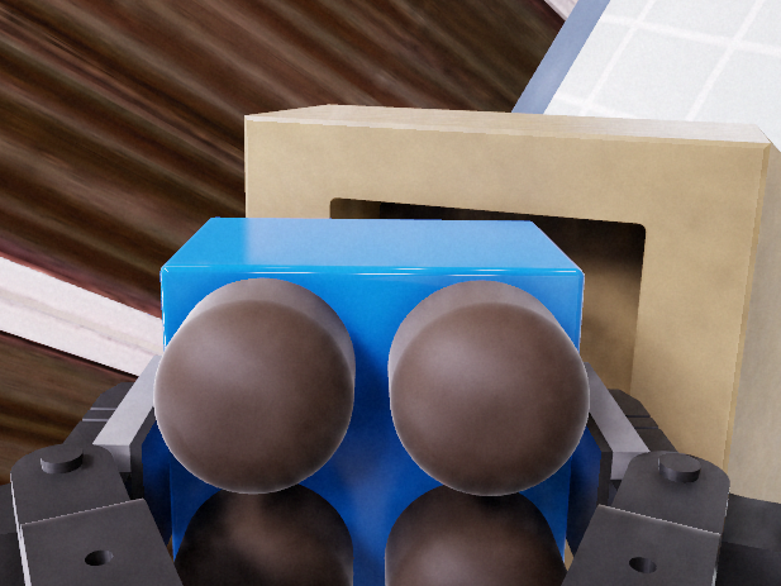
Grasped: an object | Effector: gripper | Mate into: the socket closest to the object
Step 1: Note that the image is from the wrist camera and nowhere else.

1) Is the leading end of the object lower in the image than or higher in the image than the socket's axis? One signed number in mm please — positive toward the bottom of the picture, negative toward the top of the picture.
-0.2
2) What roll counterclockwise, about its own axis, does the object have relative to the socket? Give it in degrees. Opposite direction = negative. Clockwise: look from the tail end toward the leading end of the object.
+1
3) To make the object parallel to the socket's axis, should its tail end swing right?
no
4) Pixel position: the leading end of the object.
(370, 373)
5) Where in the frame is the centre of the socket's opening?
(470, 361)
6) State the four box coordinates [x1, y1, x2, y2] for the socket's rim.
[327, 197, 646, 532]
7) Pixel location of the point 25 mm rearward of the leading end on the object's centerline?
(370, 427)
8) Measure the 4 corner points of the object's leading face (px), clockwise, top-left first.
(207, 216), (536, 220), (519, 517), (216, 514)
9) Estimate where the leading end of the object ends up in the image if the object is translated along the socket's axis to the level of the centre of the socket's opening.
(393, 351)
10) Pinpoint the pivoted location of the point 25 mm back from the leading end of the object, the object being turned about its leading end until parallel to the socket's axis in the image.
(317, 424)
